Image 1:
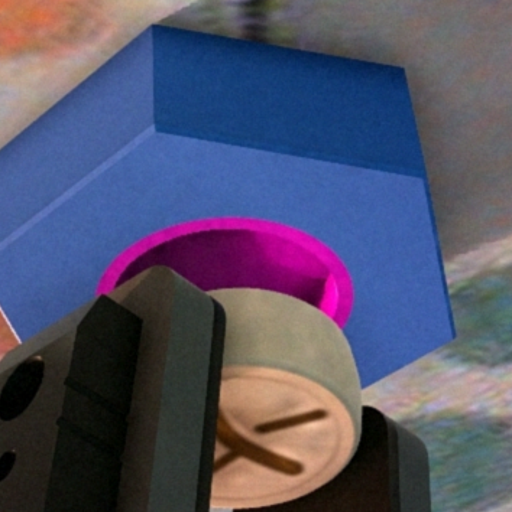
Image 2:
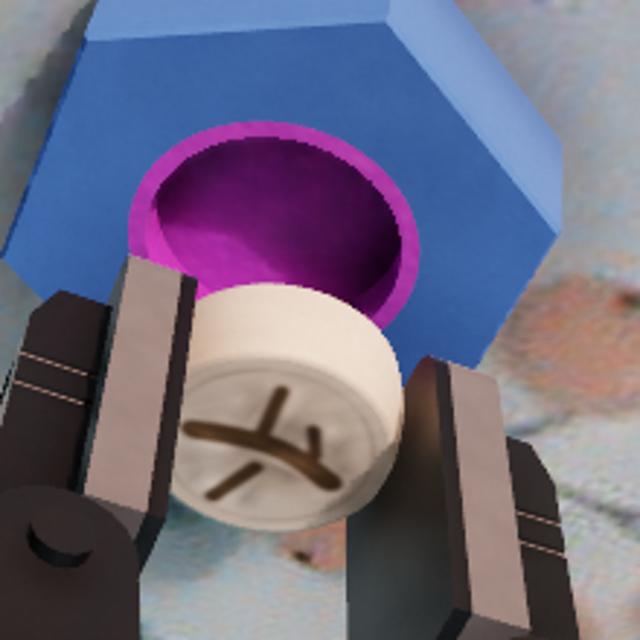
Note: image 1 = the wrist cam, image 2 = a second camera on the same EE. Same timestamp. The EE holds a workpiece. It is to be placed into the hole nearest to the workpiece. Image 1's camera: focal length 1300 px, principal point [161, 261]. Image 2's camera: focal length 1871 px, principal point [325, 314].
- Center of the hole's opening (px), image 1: [223, 305]
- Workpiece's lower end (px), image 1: [235, 365]
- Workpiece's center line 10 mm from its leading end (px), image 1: [239, 440]
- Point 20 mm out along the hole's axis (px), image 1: [232, 451]
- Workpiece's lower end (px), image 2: [276, 375]
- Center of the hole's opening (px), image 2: [273, 247]
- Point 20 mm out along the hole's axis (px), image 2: [245, 370]
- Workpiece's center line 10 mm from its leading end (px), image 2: [267, 447]
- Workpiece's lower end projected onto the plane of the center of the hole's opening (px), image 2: [292, 294]
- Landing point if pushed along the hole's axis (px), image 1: [229, 270]
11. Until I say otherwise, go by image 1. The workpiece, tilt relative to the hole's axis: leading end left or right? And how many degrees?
Right, 1°
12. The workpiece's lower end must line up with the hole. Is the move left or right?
Left
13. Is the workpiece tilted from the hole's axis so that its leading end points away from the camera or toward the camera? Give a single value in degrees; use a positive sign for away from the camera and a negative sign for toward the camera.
4
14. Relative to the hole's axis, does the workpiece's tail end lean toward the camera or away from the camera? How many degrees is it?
Toward, 4°
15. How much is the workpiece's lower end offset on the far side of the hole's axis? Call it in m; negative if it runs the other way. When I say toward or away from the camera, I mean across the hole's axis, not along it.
-0.0062
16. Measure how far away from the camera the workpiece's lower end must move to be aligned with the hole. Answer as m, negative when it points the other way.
0.0062
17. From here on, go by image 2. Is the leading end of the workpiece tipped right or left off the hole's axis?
Left
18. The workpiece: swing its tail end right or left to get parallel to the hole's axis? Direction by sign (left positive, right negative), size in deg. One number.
3
